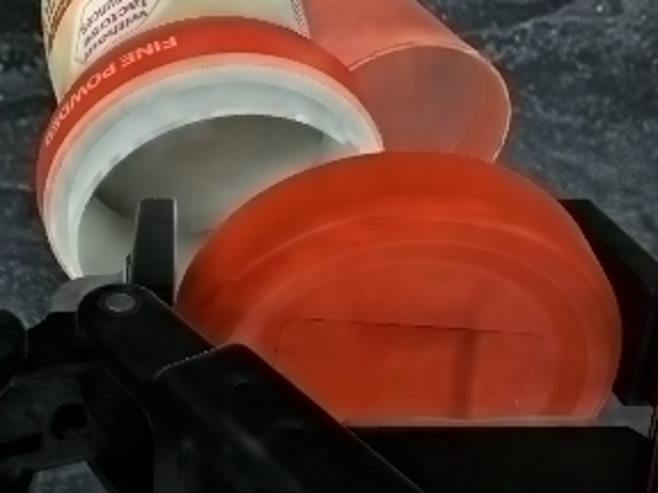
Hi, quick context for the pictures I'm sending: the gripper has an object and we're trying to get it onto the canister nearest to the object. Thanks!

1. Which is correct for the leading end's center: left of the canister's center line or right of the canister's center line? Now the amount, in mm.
right, 22 mm
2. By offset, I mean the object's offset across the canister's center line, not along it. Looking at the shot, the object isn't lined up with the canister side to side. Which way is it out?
Right
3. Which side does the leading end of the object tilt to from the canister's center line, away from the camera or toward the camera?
away
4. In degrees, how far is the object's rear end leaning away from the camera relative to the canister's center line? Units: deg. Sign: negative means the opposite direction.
-7
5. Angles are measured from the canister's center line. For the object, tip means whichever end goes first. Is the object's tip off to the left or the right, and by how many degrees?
The right, 7°
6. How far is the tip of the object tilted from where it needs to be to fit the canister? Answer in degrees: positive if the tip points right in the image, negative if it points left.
+7°
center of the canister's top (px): (228, 238)
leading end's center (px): (381, 328)
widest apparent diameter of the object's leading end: 427 px
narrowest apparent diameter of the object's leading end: 312 px
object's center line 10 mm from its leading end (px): (393, 371)
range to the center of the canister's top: 17.0 cm
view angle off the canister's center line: 44°
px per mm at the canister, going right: 4.9
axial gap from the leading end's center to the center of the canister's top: 31 mm
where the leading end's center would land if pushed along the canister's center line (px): (333, 214)
